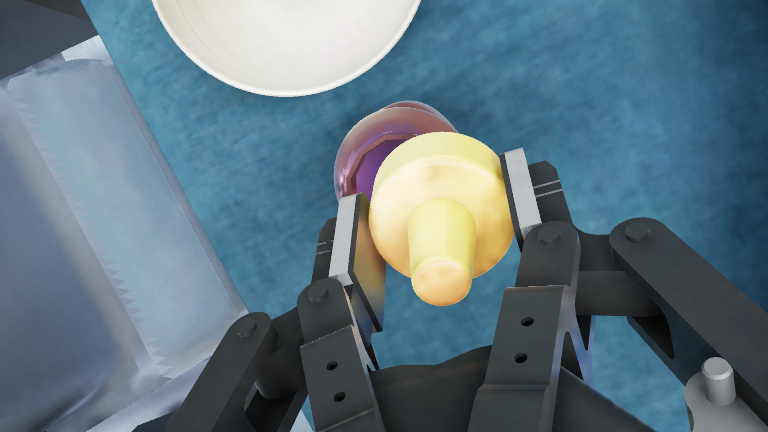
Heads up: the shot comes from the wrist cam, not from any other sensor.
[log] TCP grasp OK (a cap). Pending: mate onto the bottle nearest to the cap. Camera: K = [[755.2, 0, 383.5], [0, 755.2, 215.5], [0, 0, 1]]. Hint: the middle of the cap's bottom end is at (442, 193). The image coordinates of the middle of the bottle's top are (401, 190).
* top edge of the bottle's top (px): (401, 133)
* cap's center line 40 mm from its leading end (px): (441, 266)
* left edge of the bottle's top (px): (345, 189)
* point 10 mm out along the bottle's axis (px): (399, 192)
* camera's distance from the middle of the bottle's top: 23.6 cm
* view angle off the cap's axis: 27.4°
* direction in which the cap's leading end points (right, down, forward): [0.07, -0.49, 0.87]
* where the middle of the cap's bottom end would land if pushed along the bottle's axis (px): (442, 190)
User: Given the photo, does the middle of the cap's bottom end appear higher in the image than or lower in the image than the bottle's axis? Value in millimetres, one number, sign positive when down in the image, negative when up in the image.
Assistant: 0.2
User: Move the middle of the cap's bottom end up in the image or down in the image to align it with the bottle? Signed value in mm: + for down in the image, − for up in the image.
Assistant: -0.2
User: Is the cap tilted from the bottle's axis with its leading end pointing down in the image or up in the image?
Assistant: up
